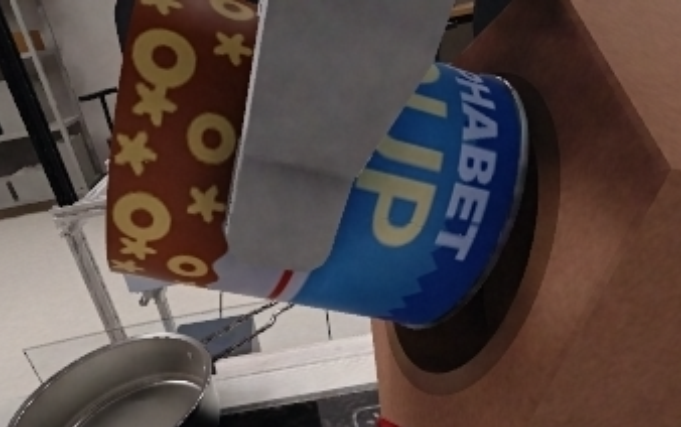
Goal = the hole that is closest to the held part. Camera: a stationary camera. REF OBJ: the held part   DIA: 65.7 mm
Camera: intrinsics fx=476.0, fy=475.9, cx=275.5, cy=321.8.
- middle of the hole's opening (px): (444, 242)
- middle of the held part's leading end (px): (438, 208)
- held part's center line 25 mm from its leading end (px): (352, 188)
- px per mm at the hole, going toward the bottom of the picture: 3.8
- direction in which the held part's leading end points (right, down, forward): [0.96, 0.16, 0.23]
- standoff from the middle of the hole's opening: 3 mm
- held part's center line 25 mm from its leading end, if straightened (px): (349, 194)
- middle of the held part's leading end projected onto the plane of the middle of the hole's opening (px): (447, 210)

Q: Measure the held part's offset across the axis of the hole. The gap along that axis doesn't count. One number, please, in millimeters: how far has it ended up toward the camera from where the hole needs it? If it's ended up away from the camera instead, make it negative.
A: -2 mm

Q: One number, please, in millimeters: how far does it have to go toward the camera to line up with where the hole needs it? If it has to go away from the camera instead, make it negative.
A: +2 mm

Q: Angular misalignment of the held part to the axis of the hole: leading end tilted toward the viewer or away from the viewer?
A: away
